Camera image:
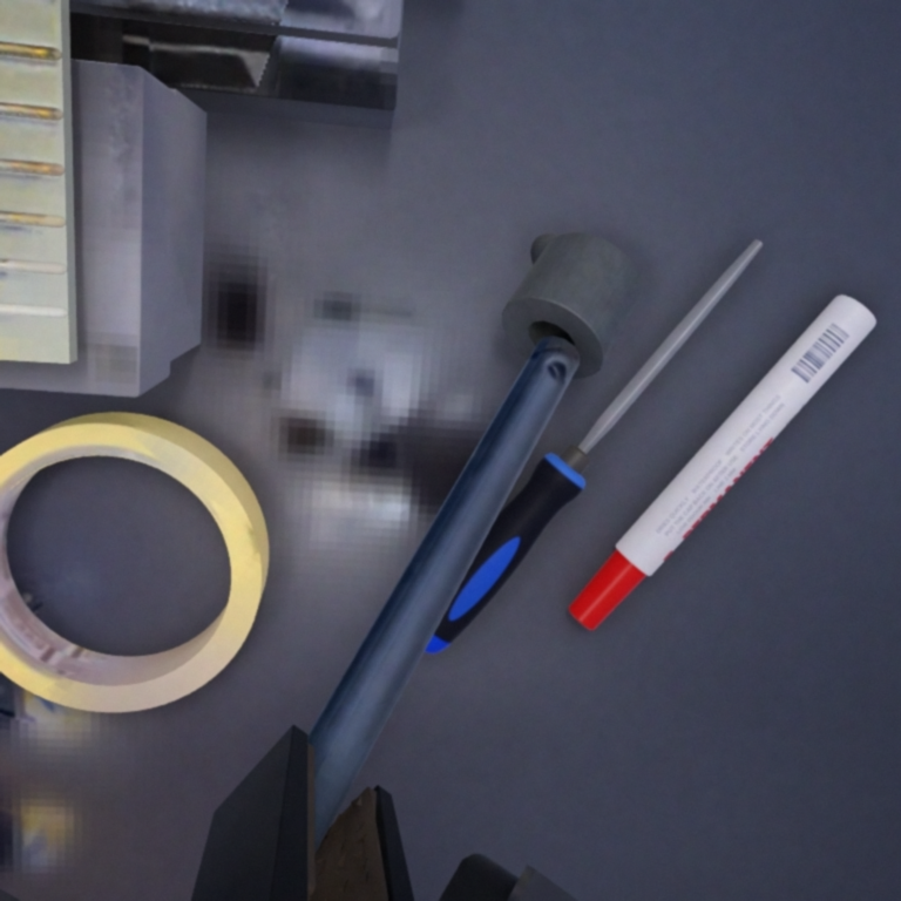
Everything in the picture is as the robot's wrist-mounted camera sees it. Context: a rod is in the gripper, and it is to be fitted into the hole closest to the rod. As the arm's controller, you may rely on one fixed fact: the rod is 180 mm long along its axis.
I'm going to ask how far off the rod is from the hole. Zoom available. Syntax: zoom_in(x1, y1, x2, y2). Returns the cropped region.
zoom_in(450, 260, 640, 450)
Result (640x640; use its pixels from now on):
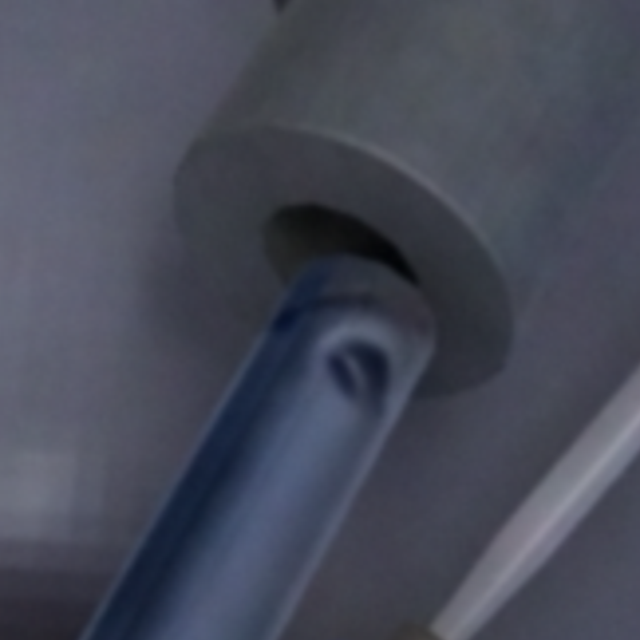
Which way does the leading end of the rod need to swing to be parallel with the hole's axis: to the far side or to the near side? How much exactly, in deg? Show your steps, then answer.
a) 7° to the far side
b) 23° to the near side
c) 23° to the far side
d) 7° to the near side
If it were straight, the rod would be seen about 56° from end-on
It's seen about 49° from end-on
Its back end leans 56 - 49 = 7° to the near side, so its leading end points to the far side
Final answer: d
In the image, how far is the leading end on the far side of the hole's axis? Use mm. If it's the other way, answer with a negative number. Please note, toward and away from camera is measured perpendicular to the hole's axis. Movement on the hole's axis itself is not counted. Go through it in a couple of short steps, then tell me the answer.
Leading end at (363, 314), hole at (339, 267)
Gap along the axis ≈ 1.1 mm
Pushed straight in, it lands at (368, 305)
Its miss has a component of 17.5 px to the far side
Scale that way ≈ 6.4 px/mm
Offset = 17.5 / 6.4 = 2.7 mm
Final answer: 2.7
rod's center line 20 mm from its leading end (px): (277, 466)
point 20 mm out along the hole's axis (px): (237, 430)
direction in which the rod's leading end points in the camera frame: [0.44, -0.72, 0.54]
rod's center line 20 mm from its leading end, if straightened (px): (262, 477)
